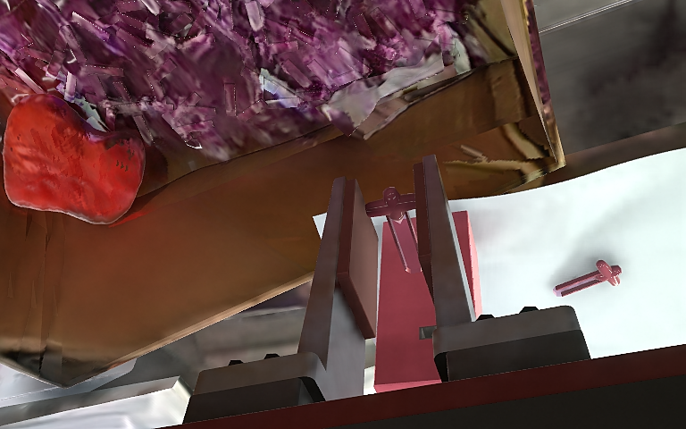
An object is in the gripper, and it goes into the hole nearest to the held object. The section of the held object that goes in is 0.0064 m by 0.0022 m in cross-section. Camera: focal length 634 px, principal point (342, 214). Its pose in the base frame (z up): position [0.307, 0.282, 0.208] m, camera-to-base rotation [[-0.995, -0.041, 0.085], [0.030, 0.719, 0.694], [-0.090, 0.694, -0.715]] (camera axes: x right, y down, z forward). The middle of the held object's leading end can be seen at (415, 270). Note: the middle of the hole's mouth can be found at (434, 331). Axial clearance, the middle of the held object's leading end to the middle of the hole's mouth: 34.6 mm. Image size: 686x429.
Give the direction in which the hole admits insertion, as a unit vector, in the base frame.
[-0.26, 0.97, 0.00]
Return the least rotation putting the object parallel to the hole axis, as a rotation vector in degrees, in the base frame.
[-9, -2, -2]
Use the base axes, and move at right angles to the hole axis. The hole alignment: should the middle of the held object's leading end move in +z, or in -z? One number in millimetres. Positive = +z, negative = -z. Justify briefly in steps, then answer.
Move right ≈ -0.7 mm, along [-0.94, -0.25, -0.25]
Move away from the camera ≈ 1.8 mm, along [0.24, 0.06, -0.97]
z: -0.7 × -0.25 + 1.8 × -0.97 = -1.6 mm
So: -1.6
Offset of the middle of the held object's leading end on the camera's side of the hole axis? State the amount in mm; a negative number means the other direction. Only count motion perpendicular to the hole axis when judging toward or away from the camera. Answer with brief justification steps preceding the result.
Leading end at (415, 270), hole at (434, 331)
Gap along the axis ≈ 34.6 mm
Pushed straight in, it lands at (437, 335)
Its miss has a component of 4.3 px towards the camera
Scale that way ≈ 2.35 px/mm
Offset = 4.3 / 2.35 = 1.8 mm
So: 1.8
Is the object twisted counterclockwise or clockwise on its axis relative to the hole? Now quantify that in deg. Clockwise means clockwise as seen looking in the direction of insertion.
1 deg counterclockwise
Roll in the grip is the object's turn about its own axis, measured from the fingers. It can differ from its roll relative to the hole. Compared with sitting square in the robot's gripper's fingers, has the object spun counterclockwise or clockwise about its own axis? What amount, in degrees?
2 deg clockwise
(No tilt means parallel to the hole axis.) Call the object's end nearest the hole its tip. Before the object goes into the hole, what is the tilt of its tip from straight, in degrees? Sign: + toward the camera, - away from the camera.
+9°
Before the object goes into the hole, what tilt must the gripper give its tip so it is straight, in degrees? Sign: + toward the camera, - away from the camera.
-9°
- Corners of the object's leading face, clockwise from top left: (407, 270), (424, 267), (424, 271), (407, 274)
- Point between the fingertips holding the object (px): (394, 202)
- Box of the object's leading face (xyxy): [407, 267, 424, 274]
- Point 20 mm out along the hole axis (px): (422, 296)
